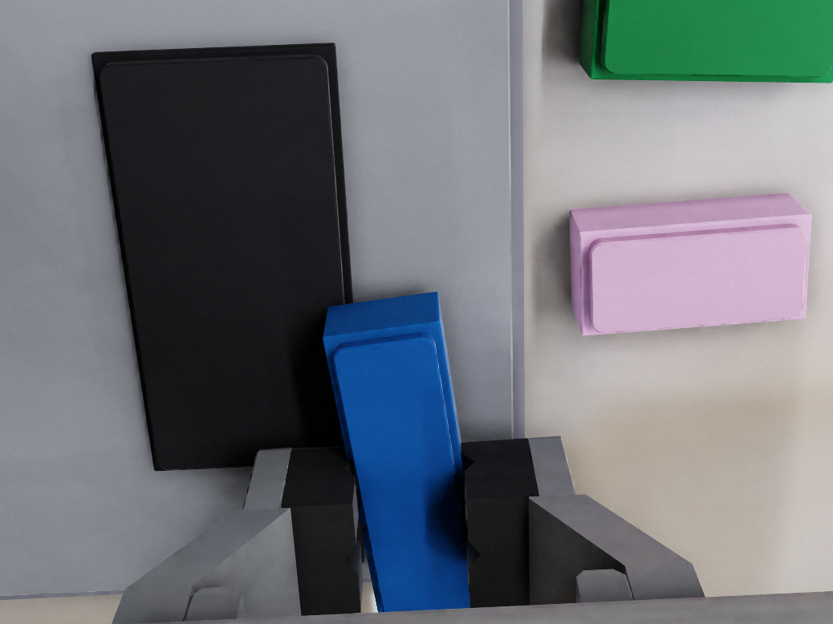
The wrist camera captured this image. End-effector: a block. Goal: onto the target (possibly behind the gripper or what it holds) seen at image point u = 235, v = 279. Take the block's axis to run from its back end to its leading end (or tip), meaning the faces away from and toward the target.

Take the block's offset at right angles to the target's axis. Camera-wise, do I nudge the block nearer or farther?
nearer
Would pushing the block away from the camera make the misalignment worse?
Yes
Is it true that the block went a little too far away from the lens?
Yes
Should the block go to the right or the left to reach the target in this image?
The left
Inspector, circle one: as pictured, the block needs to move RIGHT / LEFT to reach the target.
Left
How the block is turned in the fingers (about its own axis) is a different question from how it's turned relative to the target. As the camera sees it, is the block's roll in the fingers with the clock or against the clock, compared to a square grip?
against the clock
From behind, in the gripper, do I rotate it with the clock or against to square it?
with
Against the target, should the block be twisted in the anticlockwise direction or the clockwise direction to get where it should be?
clockwise
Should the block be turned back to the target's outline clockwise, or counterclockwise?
clockwise
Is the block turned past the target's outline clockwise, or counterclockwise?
counterclockwise
